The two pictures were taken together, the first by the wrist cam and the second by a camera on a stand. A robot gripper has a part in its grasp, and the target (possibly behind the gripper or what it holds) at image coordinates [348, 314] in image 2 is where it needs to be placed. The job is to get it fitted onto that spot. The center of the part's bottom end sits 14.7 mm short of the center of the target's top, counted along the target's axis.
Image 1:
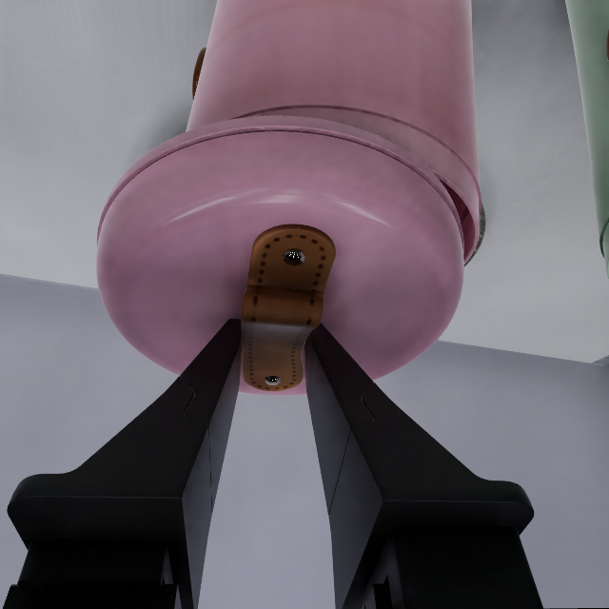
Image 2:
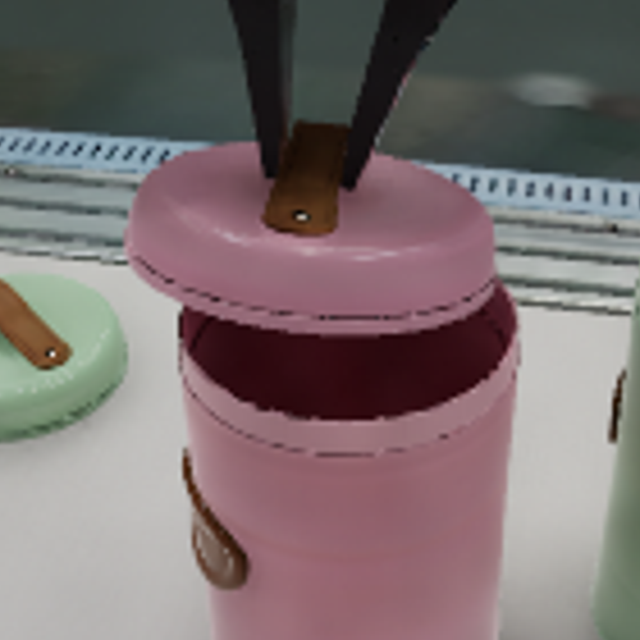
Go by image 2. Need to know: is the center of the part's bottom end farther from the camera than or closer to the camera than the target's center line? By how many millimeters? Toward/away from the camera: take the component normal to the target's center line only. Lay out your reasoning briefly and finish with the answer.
Image 2: leading end at [310, 258], target at [348, 314]
Image 1: leading end at [282, 266], target at [322, 241]
Let g be the gap along the axis, d the offset away from image 2's camera, and s the offset to the right in image 2
s ≈ -11.4 mm
In image 2 it looks 16.9 mm out along the axis: 0.82 g + 0.58 d + 0.01 s = 16.9
In image 1 it looks 8.8 mm out along the axis: 0.87 g - 0.5 d - 0.03 s = 8.8
Solving: g = 14.7 mm, d = 8.6 mm
Answer: Farther, 8.6 mm
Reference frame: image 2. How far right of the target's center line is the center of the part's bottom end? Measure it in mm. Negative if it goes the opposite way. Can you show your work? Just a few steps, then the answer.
Leading end at [310, 258], target at [348, 314]
Gap along the axis ≈ 14.7 mm
Pushed straight on, it lands at [311, 298]
Its miss has a component of 37.2 px left
Scale that way ≈ 3.27 px/mm
Offset = 37.2 / 3.27 = 11.4 mm
Answer: -11.4
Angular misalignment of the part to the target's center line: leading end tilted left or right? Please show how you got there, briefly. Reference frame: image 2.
Leading end at [310, 258]
30 mm back along its center line: [320, 163]
If it were straight, that would be at [308, 171]
The difference has a component of 11.8 px right
At about 3.42 px/mm, that's 11.8 / 3.42 = 3.5 mm
Its rear end leans asin(3.5 / 30) = 7° that way, so its leading end points left
Answer: Left
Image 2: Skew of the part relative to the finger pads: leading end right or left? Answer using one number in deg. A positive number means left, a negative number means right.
0
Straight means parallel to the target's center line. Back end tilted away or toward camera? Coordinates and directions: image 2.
away
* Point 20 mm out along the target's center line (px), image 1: [317, 294]
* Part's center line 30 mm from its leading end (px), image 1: [281, 345]
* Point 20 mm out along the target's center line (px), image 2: [348, 258]
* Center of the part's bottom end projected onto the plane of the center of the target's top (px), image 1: [287, 226]
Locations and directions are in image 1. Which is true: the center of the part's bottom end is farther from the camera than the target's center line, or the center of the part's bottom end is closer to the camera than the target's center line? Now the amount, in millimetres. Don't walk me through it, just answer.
Closer, 7.4 mm
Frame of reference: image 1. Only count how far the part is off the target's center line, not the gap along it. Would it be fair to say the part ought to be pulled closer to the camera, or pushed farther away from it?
pushed
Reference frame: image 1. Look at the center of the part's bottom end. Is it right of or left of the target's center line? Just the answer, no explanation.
Left
